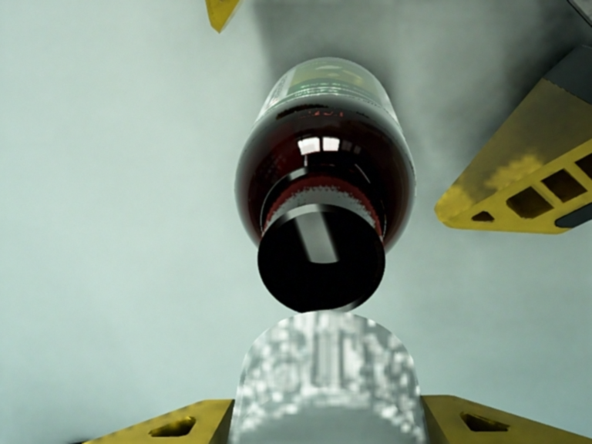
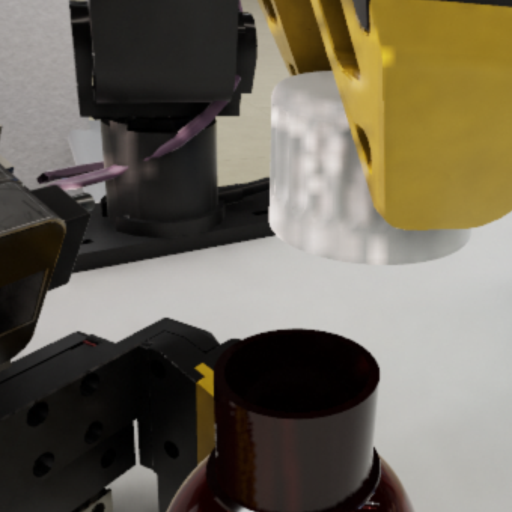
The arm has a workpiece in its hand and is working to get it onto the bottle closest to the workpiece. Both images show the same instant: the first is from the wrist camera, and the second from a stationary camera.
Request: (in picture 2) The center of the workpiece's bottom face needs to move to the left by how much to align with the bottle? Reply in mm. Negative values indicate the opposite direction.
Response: 9.8

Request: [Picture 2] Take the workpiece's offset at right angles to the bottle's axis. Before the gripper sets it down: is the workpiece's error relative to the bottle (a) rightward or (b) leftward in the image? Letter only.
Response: a

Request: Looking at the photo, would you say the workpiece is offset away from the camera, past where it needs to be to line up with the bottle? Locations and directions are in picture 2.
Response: Yes

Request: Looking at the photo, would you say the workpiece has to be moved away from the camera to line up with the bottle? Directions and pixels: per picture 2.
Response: No
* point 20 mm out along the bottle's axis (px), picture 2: [302, 252]
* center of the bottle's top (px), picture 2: [298, 369]
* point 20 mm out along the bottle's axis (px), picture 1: [318, 320]
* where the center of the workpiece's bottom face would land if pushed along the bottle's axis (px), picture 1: [329, 307]

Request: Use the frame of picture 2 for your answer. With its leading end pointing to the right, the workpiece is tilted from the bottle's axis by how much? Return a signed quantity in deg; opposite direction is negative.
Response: 0
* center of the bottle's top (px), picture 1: [320, 262]
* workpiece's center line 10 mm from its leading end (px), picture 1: [327, 428]
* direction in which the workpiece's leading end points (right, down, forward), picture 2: [-0.08, 0.90, 0.42]
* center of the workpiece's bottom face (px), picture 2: [371, 224]
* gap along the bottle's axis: 23.5 mm
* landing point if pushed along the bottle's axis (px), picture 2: [361, 358]
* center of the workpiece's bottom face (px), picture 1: [327, 384]
